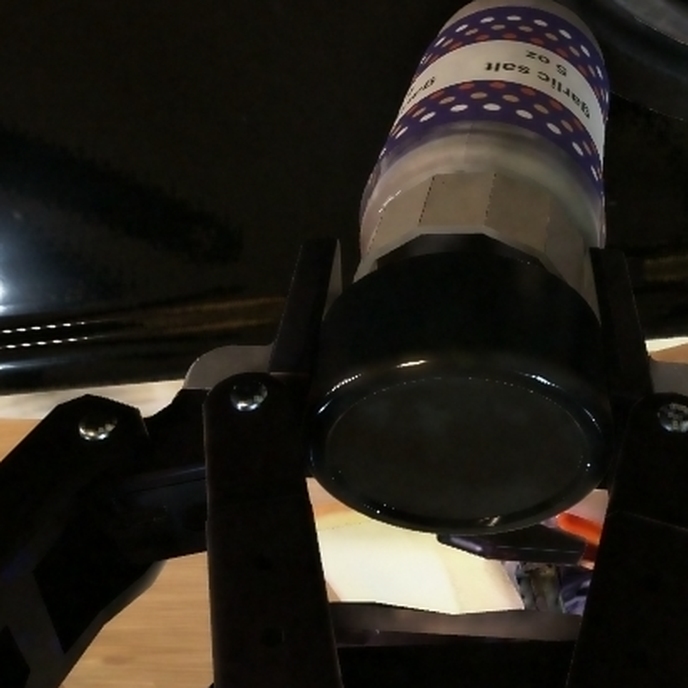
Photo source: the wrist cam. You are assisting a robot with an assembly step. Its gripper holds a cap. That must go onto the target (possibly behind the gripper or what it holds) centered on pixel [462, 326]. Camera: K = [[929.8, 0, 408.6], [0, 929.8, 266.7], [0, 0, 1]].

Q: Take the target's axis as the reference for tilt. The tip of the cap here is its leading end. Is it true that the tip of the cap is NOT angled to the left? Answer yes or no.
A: no
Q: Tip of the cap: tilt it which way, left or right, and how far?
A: 7° to the right
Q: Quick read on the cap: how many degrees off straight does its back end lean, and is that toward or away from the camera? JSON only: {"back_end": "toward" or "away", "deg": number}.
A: {"back_end": "away", "deg": 9}
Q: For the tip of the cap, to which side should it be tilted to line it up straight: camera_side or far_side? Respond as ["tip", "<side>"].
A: ["tip", "far_side"]
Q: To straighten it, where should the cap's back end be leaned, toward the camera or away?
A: It should be leaned toward the camera.
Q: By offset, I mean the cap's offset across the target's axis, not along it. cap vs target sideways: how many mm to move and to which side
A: 1 mm, left
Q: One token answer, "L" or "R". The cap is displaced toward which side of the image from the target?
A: R
